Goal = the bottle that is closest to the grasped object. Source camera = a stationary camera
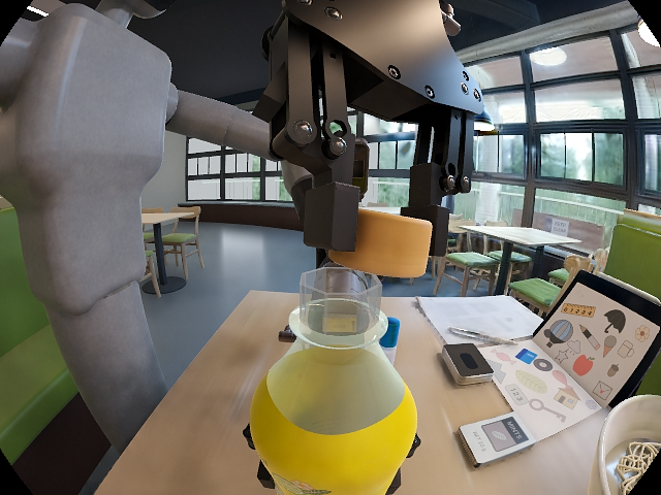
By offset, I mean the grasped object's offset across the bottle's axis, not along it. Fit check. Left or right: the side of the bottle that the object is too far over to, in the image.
Right
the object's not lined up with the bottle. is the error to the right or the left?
to the right
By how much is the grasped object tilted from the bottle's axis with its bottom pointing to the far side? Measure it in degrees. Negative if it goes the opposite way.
-5
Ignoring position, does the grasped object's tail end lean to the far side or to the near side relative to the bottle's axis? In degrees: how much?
5° to the far side
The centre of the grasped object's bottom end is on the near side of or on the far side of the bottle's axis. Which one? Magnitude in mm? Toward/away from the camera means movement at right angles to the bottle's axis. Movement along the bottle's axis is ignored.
6 mm to the far side
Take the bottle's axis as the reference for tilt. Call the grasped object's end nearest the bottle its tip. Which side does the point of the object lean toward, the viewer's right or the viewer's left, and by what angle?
The viewer's left, 6°
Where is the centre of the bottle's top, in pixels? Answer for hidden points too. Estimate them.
(340, 279)
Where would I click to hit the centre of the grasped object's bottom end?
(376, 263)
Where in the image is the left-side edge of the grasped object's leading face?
(328, 256)
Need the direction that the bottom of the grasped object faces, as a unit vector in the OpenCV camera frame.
[-0.15, 0.98, 0.15]
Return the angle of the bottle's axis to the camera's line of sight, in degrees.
70
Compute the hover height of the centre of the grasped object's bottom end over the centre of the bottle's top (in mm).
4
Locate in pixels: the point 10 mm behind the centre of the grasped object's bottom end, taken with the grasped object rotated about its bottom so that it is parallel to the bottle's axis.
(378, 233)
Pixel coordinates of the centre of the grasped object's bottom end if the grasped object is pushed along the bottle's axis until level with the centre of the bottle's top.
(375, 275)
